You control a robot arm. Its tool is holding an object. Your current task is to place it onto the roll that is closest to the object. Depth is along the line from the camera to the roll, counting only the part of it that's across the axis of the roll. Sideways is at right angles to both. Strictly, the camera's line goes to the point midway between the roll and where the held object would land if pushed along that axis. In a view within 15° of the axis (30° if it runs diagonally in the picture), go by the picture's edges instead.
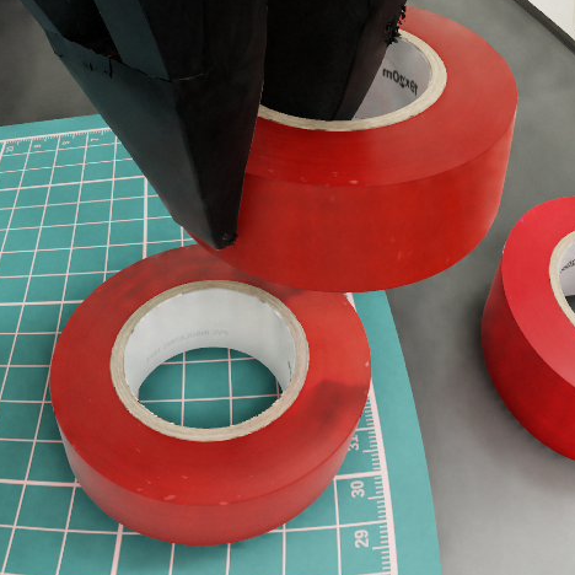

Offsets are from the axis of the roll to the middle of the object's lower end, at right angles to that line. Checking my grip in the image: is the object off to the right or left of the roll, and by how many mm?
Right, 21 mm
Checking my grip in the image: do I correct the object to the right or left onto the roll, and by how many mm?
Left, 21 mm
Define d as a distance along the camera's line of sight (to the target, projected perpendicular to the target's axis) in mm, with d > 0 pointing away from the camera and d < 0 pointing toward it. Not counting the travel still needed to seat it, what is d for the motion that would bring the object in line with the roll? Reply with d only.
-18
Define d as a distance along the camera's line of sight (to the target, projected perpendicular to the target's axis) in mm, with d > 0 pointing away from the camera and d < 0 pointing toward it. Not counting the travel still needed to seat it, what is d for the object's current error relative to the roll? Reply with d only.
18
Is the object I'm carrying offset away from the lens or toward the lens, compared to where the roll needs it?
It's offset away from the lens.
